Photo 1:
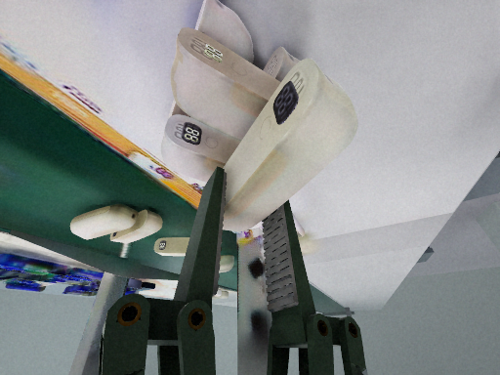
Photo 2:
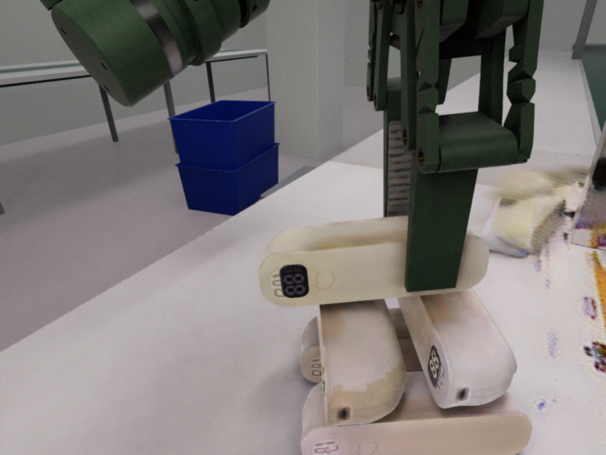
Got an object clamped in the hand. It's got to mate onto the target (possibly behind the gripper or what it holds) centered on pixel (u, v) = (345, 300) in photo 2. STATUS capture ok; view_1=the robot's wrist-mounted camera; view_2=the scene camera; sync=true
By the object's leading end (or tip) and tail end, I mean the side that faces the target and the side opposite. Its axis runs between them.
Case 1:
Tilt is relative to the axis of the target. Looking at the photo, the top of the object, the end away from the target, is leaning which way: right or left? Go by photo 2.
left
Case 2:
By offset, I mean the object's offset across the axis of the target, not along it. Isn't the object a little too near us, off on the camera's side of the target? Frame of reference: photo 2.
No
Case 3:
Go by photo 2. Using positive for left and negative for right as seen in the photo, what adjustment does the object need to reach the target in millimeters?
+12 mm
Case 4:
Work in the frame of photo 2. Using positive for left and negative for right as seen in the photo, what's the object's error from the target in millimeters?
-12 mm
